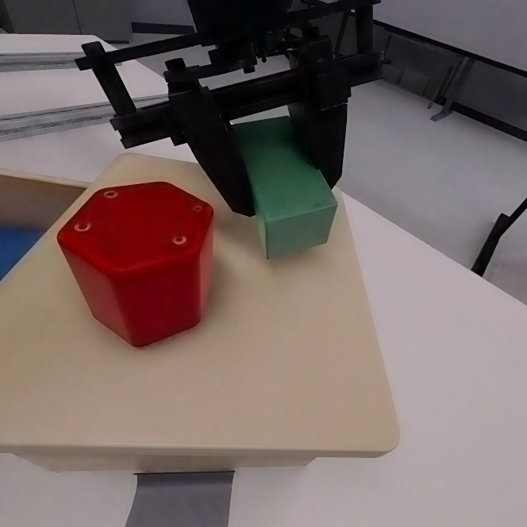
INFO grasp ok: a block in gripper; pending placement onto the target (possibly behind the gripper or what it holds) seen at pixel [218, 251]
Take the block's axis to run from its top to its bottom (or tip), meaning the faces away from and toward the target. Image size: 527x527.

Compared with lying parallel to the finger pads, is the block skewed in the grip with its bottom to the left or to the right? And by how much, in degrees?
left, 7°
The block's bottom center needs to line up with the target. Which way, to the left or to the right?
left
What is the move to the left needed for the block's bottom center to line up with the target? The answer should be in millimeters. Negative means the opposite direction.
+25.6
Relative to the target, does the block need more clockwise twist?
Yes.
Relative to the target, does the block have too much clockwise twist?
No.
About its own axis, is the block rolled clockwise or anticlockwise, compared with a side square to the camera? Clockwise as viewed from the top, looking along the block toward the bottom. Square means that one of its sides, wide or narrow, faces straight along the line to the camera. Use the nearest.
anticlockwise
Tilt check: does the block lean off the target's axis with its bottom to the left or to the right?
right
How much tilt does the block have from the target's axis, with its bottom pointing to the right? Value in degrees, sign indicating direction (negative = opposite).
+9
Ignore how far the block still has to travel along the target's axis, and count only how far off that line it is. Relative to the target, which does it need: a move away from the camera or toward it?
toward
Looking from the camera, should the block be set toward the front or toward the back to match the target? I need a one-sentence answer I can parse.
It should be set toward the front.
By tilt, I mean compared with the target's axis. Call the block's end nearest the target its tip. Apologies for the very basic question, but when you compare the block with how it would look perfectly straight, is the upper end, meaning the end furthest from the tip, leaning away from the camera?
No
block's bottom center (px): [277, 204]
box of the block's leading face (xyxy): [235, 160, 327, 261]
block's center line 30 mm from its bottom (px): [277, 158]
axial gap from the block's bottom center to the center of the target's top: 19.4 mm
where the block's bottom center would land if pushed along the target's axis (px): [272, 231]
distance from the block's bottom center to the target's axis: 31.5 mm
